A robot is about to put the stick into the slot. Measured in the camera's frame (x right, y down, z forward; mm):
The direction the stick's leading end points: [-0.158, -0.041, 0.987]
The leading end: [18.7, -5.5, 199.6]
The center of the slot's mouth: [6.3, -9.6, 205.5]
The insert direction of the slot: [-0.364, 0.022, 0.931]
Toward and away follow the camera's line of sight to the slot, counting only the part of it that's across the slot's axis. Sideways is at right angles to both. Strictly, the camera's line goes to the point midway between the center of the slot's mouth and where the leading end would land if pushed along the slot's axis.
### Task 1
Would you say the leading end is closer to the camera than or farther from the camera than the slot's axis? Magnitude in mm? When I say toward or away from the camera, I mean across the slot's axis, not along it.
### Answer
farther, 9 mm
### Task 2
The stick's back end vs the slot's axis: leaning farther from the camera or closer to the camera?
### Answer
closer
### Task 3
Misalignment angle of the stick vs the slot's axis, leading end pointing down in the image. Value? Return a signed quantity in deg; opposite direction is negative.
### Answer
-1.9
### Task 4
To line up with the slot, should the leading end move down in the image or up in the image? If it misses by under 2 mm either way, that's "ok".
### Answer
up
